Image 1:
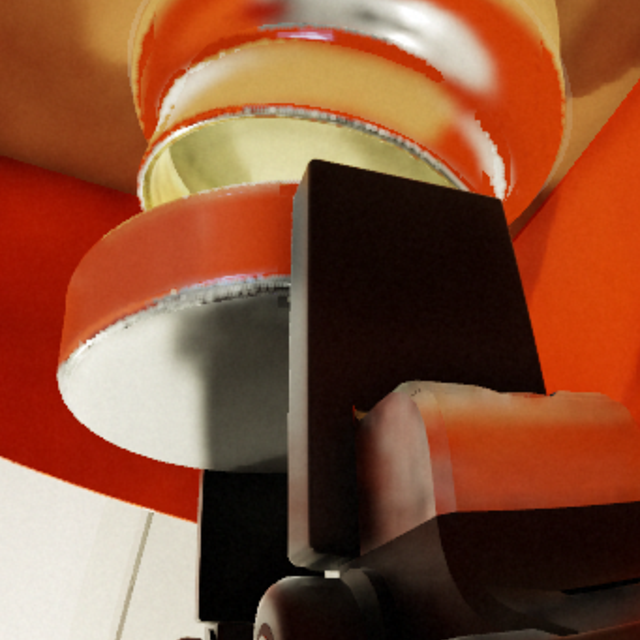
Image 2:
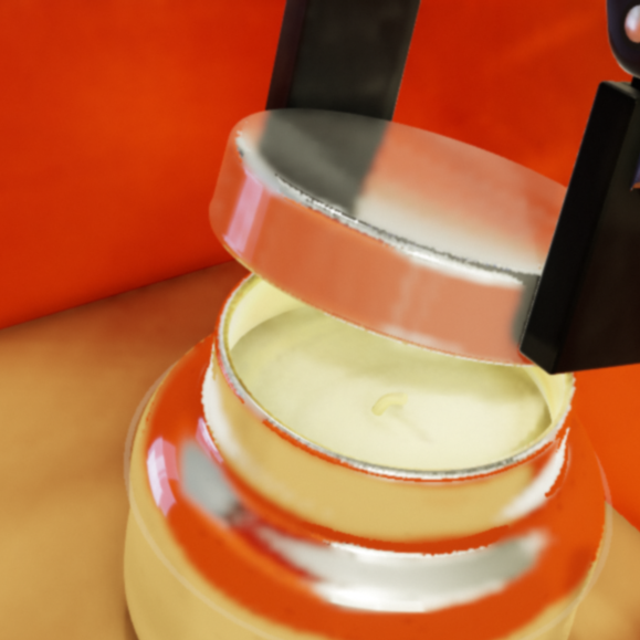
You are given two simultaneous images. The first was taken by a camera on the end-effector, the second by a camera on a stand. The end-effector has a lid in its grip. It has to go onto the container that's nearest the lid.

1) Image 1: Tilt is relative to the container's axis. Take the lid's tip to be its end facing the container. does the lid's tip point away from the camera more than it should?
yes

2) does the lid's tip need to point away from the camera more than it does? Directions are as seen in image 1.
no

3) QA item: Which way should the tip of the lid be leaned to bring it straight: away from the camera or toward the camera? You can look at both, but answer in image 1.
The tip should be leaned 5.8° toward the camera.

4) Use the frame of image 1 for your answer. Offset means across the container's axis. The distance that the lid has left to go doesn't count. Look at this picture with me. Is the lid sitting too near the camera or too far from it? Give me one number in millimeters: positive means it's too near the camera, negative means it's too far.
+0.8 mm

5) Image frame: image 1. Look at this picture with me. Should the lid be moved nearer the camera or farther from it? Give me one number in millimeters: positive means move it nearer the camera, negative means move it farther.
-0.8 mm

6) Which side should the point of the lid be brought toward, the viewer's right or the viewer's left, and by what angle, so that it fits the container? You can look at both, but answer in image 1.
The viewer's right, 15.4°

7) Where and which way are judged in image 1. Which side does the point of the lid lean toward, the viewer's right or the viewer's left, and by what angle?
The viewer's left, 15.4°
